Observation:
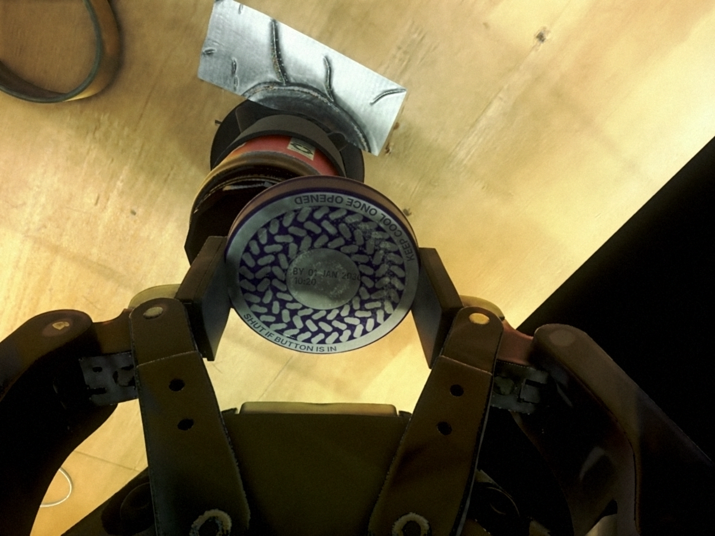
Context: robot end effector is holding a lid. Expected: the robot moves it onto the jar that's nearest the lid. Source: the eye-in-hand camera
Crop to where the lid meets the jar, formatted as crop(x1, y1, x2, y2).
crop(90, 0, 530, 440)
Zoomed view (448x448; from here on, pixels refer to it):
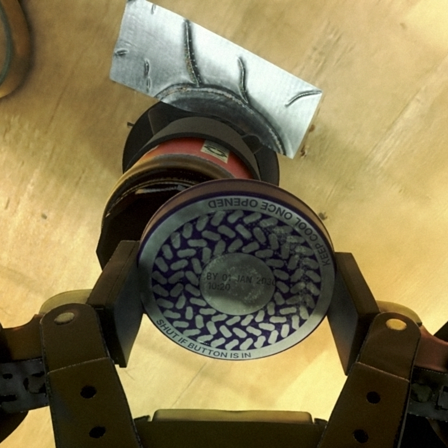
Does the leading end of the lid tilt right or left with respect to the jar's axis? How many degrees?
left, 1 degree
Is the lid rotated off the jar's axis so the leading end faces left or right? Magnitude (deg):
left, 1 degree
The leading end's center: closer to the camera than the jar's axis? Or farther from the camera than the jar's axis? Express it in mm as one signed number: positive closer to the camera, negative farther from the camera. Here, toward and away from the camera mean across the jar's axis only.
15
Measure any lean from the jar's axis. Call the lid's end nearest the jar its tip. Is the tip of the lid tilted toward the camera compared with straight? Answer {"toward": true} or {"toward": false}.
{"toward": true}
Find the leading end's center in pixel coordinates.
(238, 271)
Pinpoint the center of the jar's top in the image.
(172, 260)
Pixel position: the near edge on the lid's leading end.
(263, 180)
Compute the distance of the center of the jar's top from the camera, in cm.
17.1 cm
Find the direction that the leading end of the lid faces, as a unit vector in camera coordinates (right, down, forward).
[-0.05, -0.53, 0.84]
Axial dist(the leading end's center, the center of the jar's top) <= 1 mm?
no
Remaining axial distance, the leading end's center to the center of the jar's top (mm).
27 mm
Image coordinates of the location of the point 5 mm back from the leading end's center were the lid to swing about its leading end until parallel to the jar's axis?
(237, 278)
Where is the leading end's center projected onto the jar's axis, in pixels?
(159, 295)
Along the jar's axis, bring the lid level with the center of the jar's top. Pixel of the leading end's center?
(239, 239)
